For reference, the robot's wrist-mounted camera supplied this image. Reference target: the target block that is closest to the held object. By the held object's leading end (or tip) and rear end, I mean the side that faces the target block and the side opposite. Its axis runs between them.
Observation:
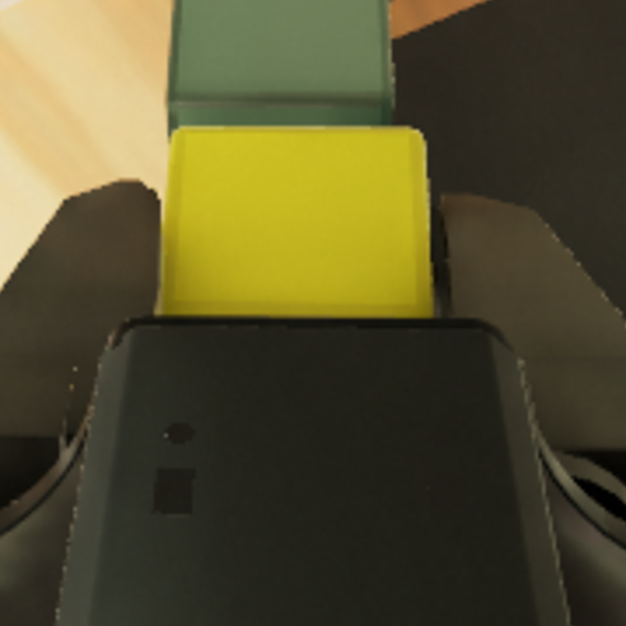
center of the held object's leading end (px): [290, 292]
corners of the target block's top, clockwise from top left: [163, 100], [396, 99], [382, 255], [173, 255]
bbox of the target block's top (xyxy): [163, 99, 396, 255]
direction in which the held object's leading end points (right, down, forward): [0.07, -0.79, 0.62]
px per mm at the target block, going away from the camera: 5.2

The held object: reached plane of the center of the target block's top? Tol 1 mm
no
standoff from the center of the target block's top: 18.5 mm
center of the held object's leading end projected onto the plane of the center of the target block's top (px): [290, 185]
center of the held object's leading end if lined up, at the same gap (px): [277, 288]

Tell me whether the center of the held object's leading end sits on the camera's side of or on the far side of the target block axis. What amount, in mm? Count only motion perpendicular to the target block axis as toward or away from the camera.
far side, 0.8 mm

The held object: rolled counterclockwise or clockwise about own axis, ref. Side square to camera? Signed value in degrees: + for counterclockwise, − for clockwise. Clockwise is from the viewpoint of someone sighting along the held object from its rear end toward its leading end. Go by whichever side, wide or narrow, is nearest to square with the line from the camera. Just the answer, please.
-1.0

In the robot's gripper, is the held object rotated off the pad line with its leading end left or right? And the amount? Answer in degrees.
Hard to tell from this view: somewhere between 10.0° left and 19.0° right. A closer look or another angle would help.

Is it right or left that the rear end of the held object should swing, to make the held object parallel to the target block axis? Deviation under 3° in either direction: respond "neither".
neither

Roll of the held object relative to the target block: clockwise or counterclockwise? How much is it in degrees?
clockwise, 0.7°

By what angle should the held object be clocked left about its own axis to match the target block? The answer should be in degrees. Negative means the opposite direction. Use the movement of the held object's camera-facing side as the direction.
0.7
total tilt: 0.5°
